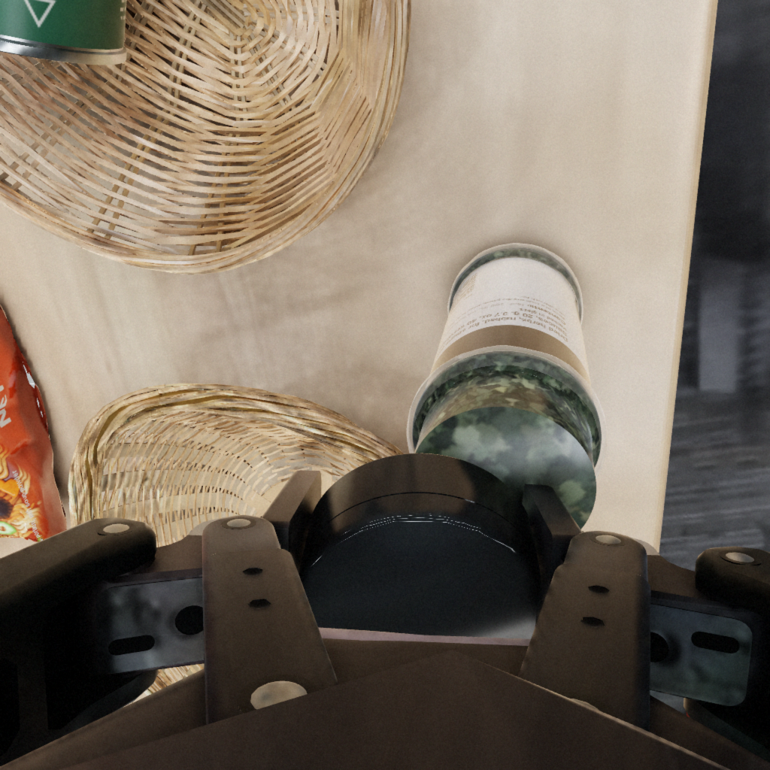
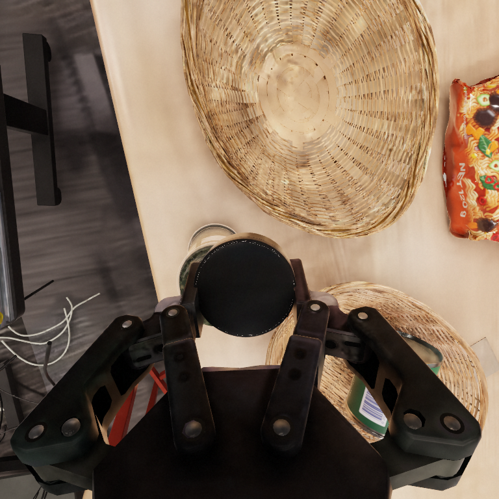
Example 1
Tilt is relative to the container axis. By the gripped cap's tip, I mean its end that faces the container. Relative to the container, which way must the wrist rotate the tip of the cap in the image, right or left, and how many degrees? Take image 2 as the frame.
Left, 9 degrees

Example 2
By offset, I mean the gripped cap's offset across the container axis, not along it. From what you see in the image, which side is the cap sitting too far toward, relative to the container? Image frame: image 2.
The right

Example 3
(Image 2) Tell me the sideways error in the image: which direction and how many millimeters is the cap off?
Right, 17.3 mm

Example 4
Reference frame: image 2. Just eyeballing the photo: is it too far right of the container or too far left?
It's too far right.

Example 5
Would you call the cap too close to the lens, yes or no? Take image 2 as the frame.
Yes
